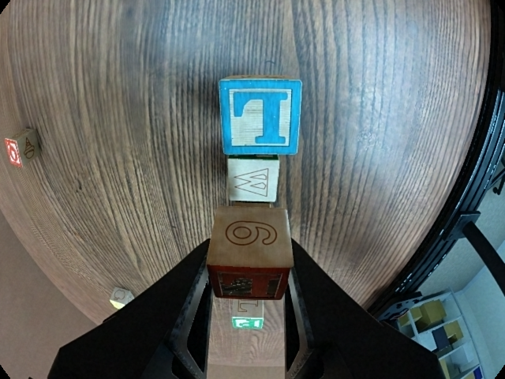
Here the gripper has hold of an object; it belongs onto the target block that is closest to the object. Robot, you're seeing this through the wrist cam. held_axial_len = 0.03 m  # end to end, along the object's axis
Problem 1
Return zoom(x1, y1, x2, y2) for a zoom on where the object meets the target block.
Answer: zoom(150, 100, 340, 290)
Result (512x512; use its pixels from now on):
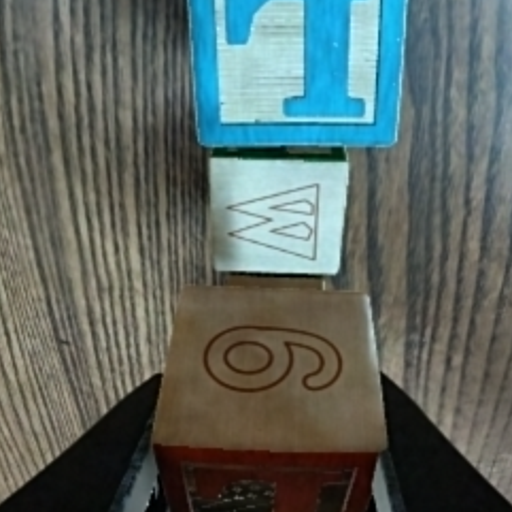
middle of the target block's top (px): (277, 220)
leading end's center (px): (272, 347)
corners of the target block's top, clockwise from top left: (207, 157), (350, 161), (338, 276), (212, 272)
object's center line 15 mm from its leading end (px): (269, 419)
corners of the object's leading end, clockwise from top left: (180, 280), (369, 287), (347, 399), (193, 393)
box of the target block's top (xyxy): [207, 157, 350, 276]
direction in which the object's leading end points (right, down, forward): [0.02, -0.62, 0.78]
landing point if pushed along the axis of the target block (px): (277, 234)
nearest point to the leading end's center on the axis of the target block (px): (272, 331)
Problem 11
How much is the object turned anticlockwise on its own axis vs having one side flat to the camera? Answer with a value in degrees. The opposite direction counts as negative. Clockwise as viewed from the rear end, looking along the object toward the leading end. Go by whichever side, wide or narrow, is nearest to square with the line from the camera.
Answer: 0
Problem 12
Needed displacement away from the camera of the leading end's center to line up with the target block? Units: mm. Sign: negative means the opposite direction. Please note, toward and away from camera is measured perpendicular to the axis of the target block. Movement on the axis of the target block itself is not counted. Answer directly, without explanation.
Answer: -3.7
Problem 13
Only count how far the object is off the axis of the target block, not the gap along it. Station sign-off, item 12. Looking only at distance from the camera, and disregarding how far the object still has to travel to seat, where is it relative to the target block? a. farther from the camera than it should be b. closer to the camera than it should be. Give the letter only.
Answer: a
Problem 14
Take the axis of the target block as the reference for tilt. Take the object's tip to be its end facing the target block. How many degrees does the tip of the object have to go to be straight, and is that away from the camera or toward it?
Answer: 5°, away from the camera
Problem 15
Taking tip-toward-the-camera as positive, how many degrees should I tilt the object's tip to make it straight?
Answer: -5 degrees
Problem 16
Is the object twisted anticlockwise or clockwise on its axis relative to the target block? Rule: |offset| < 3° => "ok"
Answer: ok
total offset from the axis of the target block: 3.7 mm
